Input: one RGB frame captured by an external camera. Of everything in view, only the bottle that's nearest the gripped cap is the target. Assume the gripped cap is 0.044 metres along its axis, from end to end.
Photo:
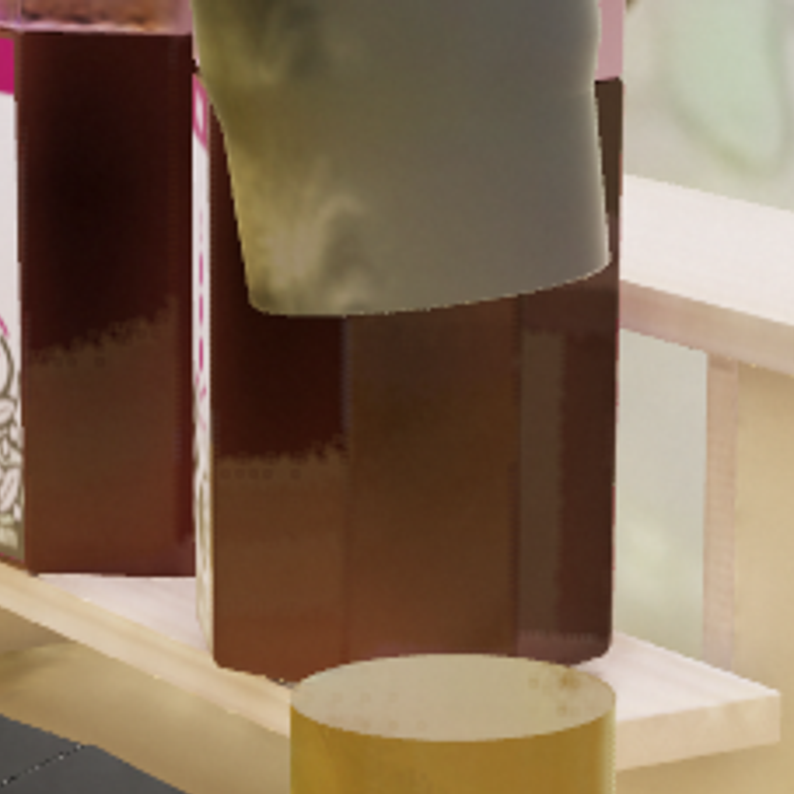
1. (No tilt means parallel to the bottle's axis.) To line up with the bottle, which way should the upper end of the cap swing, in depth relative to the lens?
Toward the lens
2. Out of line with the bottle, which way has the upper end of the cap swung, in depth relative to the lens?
Away from the lens
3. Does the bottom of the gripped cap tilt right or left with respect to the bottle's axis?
Right
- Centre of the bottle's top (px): [453, 696]
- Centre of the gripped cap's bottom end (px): [430, 284]
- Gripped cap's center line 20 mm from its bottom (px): [397, 12]
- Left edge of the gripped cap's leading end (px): [250, 306]
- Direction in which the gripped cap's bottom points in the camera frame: [0.12, 0.96, 0.25]
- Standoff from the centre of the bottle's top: 32 mm
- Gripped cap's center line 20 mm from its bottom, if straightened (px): [431, 11]
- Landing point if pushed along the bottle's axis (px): [428, 696]
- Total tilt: 7 degrees
